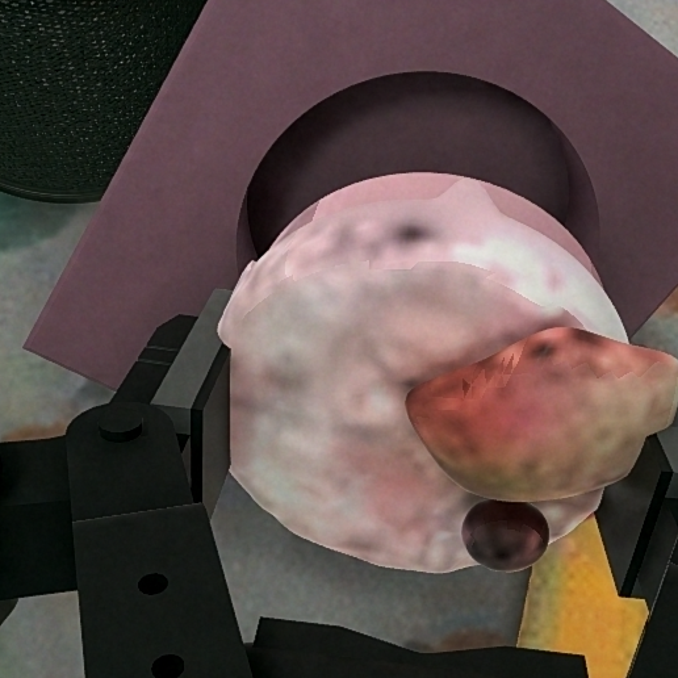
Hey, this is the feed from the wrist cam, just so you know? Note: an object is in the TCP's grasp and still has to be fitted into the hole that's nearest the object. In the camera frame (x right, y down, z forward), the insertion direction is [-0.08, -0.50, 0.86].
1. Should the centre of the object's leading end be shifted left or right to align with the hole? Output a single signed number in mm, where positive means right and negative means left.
1.3
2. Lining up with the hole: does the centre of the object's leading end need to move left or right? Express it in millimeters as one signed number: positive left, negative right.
-1.3
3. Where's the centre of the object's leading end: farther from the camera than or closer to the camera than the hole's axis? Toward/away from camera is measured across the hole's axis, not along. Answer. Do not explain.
farther
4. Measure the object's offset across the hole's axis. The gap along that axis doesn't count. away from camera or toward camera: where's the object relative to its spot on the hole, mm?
away from camera, 6.1 mm
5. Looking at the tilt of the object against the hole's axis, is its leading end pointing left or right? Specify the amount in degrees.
11.3 degrees right
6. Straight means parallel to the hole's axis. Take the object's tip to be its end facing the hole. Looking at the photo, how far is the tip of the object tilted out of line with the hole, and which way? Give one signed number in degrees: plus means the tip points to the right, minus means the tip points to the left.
11.3°
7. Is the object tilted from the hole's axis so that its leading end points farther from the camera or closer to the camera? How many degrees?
5.6 degrees closer
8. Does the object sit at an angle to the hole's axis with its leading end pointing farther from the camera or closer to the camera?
closer
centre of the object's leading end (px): (428, 329)
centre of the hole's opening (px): (420, 258)
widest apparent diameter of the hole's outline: 366 px
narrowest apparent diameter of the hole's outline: 334 px
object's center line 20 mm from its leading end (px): (419, 403)
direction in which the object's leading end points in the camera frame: [0.10, -0.61, 0.79]
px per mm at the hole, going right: 5.3
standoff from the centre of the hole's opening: 16.7 mm
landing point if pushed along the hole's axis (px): (419, 287)
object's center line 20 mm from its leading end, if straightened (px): (441, 390)
